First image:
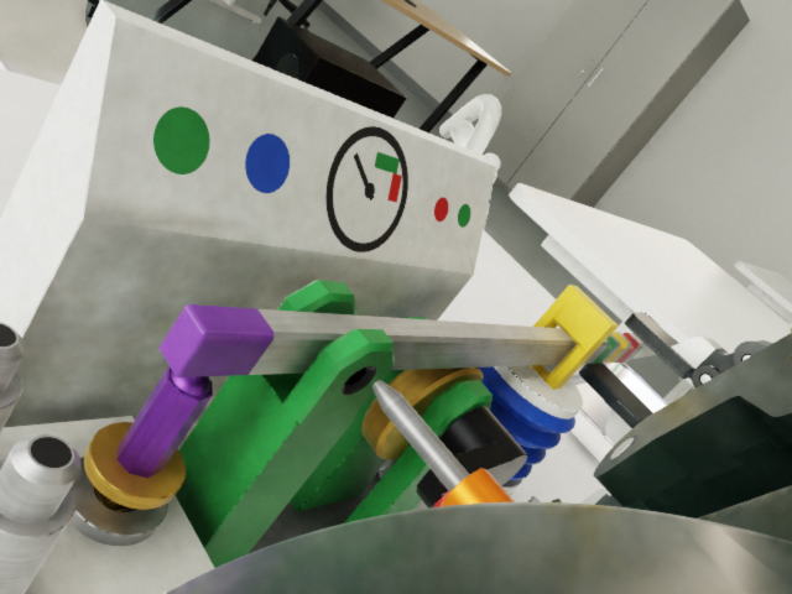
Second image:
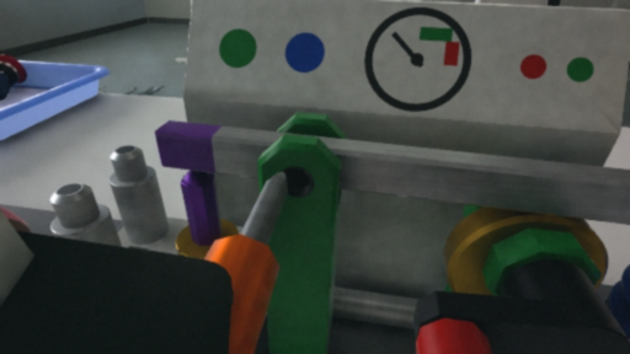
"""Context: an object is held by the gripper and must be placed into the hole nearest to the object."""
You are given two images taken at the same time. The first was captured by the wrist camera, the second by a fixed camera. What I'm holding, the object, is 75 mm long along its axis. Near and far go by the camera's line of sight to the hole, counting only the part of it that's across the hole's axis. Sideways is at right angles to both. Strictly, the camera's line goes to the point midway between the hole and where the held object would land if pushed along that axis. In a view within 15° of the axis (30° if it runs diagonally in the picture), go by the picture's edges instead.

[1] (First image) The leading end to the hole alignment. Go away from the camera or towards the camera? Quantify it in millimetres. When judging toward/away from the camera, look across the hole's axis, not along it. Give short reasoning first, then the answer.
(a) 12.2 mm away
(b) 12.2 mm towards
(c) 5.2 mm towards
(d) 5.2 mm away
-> The first image: leading end at [376, 384], hole at [359, 380]
The second image: leading end at [281, 176], hole at [296, 182]
Let g be the gap along the axis, d the offset away from the first image's camera, and s the offset to the right in the first image
s ≈ 3.0 mm
In the first image it looks 3.3 mm out along the axis: 0.91 g + 0.42 d = 3.3
In the second image it looks -4.4 mm across the axis (right is positive): 0.98 d + 0.22 s = -4.4
Solving: g = 6.0 mm, d = -5.2 mm
So: d

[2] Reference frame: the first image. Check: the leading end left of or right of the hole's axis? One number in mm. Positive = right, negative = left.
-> +3.0

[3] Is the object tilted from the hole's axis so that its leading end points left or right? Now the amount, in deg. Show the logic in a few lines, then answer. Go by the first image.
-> Leading end at [376, 384]
30 mm back along its center line: [454, 477]
If it were straight, that would be at [450, 479]
The difference has a component of 4.8 px right
At about 4.41 px/mm, that's 4.8 / 4.41 = 1.1 mm
Its rear end leans asin(1.1 / 30) = 2° that way, so its leading end points left
So: Left, 2°
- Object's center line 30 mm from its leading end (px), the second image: [249, 251]
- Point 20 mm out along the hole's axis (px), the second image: [279, 224]
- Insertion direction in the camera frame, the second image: [0.17, -0.51, 0.84]
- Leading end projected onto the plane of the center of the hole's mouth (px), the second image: [286, 165]
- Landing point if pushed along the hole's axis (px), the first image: [363, 366]

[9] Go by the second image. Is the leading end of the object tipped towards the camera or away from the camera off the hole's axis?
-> Away

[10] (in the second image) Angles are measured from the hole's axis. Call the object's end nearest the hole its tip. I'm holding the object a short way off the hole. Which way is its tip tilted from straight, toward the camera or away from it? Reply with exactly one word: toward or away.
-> away

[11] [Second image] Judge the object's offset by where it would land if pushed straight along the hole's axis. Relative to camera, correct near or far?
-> Far

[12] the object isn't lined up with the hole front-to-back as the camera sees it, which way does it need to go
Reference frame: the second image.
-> back, away from the camera
